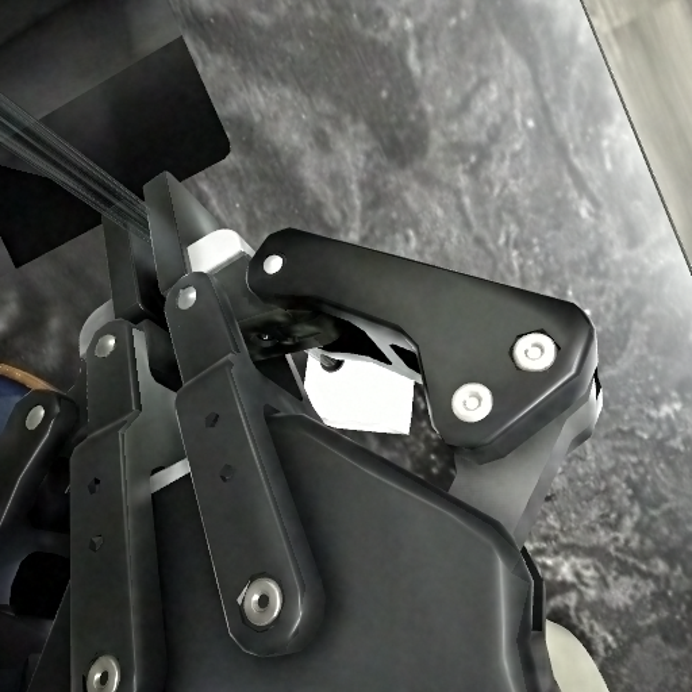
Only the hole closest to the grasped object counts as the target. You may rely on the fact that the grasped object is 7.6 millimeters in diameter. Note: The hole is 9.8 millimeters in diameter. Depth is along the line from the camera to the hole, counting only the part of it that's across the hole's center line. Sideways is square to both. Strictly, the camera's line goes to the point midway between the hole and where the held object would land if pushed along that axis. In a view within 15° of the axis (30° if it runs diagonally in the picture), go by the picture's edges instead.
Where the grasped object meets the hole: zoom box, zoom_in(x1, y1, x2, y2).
zoom_in(280, 280, 420, 420)
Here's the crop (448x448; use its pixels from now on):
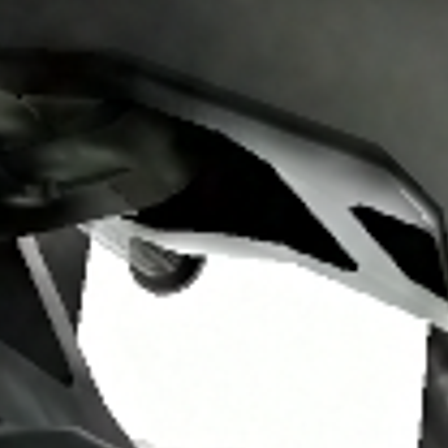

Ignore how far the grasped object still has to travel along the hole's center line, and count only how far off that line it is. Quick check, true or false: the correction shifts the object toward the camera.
False

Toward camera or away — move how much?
2.4 mm away from the camera.

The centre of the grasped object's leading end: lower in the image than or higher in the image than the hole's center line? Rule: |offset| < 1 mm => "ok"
ok

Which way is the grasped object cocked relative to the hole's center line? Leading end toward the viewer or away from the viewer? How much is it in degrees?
Unclear from this view: probably between 32 degrees toward and 8 degrees away. A closer look or another angle would help.

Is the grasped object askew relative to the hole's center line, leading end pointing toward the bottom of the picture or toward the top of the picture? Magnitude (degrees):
Can't tell exactly from this view: somewhere between 26 degrees up and 14 degrees down. I'd look again from closer, or from another side.

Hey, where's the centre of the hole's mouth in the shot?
[167, 253]

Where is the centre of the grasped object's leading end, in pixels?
[160, 249]

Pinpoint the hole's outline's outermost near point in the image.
[197, 270]

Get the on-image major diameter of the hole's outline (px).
75 px

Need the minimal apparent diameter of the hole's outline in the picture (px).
67 px

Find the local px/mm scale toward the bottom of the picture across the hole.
7.6

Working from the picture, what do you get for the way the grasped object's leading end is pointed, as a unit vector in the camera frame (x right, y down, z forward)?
[0.37, 0.30, 0.88]

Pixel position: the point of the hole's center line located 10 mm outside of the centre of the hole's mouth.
[137, 235]

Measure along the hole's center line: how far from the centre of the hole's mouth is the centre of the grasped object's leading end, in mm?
7.3 mm

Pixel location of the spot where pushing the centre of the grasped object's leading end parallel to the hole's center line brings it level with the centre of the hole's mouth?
[181, 261]

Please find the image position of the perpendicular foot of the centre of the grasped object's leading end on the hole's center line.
[146, 240]
